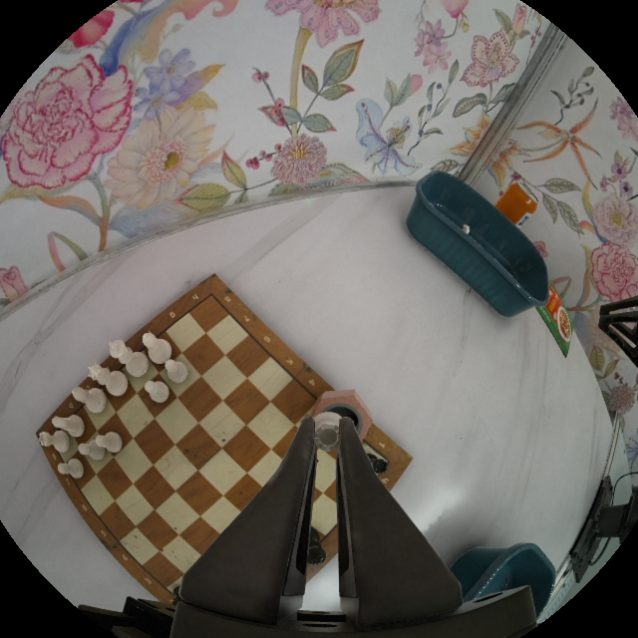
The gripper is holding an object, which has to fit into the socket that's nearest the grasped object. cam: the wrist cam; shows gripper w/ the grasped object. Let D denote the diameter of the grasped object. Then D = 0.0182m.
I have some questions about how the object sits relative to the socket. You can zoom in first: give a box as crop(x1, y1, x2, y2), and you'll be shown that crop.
crop(270, 360, 420, 510)
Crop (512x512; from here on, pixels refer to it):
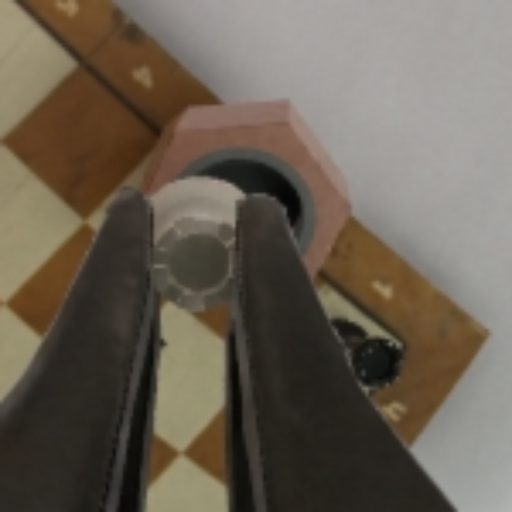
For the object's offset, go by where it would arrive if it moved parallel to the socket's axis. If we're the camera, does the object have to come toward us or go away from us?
away from us
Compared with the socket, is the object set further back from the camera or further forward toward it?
Further forward
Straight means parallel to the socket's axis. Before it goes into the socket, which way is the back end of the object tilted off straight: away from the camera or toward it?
The back end is tilted 16° toward the camera.
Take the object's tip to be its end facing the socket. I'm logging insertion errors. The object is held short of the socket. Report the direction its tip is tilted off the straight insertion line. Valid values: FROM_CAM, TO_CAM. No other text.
FROM_CAM
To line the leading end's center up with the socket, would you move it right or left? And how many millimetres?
5.3 mm right
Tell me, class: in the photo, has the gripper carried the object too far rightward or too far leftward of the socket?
It has carried it too far leftward.
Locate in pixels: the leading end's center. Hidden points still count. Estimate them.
(199, 240)
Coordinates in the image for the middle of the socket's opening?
(239, 219)
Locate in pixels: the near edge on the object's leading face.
(213, 178)
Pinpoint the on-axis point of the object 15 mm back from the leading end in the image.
(199, 252)
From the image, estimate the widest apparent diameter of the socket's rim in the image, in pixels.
128
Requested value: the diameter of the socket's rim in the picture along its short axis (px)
117
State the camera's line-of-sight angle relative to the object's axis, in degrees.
6
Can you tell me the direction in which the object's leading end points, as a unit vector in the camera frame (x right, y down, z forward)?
[0.03, 0.32, 0.95]
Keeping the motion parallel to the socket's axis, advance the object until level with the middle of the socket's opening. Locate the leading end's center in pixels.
(220, 170)
